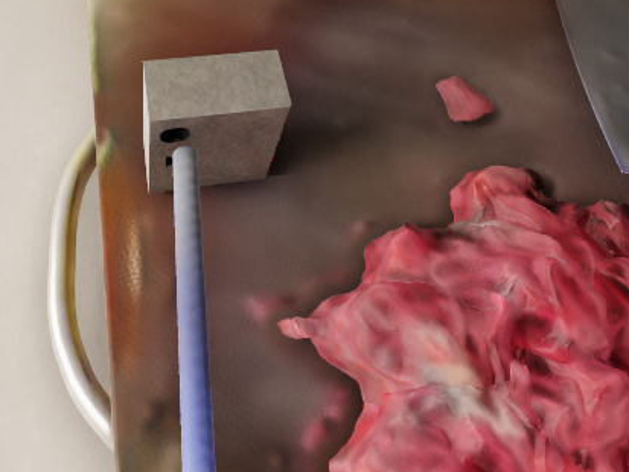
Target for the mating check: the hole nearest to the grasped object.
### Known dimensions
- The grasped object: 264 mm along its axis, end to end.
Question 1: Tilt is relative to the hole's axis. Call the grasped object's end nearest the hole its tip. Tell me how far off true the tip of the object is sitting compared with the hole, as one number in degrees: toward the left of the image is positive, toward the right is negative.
-4.5°
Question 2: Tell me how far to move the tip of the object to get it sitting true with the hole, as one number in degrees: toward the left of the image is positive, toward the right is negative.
4.5°
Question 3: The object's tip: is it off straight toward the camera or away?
Away, by 7.8°.
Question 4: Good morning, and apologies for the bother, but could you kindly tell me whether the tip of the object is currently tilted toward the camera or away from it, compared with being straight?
Away
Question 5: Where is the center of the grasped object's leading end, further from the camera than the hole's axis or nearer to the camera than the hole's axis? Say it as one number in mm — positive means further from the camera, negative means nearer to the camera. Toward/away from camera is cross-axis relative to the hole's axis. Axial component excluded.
-1.7
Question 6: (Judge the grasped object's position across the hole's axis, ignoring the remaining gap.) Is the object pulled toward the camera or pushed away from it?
pulled
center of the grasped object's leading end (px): (184, 151)
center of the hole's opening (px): (174, 135)
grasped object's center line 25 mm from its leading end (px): (188, 234)
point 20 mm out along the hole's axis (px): (183, 201)
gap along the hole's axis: 6.3 mm
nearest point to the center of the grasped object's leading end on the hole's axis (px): (177, 155)
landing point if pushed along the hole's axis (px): (182, 131)
